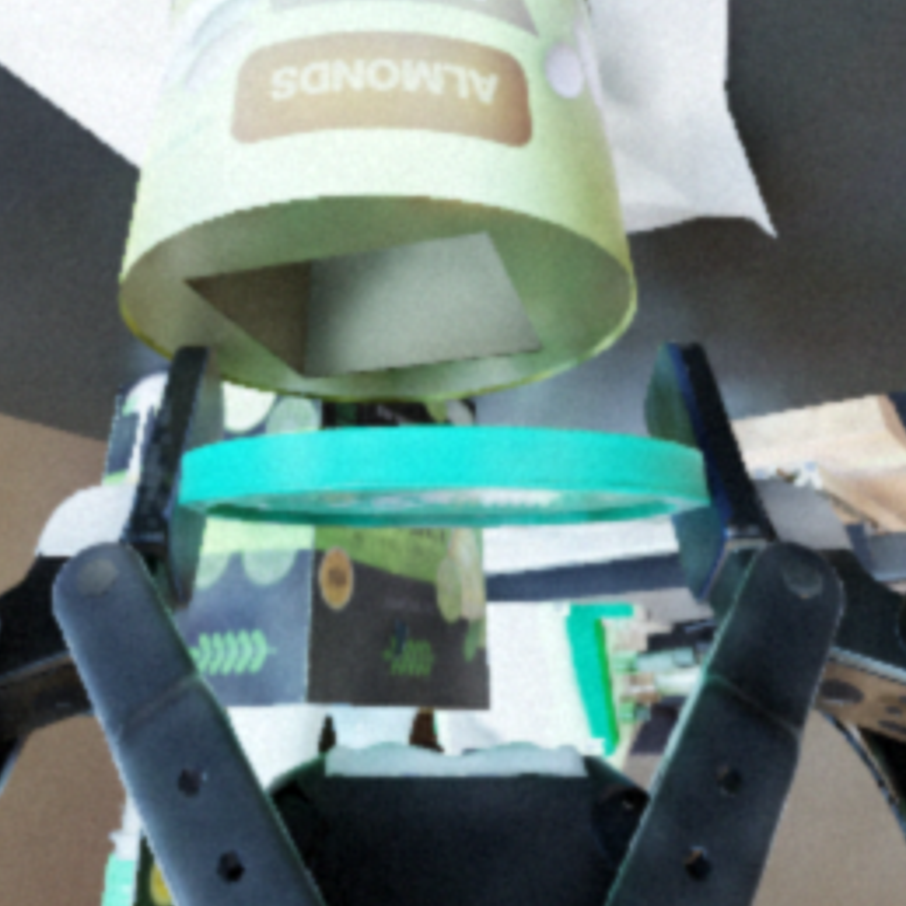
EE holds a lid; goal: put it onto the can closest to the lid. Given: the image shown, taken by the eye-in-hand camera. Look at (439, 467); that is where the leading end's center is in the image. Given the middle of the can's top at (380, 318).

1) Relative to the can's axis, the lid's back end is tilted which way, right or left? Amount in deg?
left, 1°
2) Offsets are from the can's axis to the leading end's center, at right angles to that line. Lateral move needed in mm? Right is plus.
-9.7 mm
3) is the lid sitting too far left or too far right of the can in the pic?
too far right
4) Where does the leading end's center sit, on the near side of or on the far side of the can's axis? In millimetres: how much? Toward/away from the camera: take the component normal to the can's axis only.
far side, 19.3 mm
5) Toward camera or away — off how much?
19.3 mm away from the camera.
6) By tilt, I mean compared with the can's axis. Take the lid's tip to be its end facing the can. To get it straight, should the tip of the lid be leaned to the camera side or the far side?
Lean it 7° to the far side.
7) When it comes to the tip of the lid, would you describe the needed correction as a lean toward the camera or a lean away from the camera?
Away
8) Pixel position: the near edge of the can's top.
(368, 185)
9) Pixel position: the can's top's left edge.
(128, 321)
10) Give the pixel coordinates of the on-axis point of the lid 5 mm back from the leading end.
(439, 498)
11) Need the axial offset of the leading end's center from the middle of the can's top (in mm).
19.2 mm
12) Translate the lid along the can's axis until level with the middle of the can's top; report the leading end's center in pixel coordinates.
(436, 359)
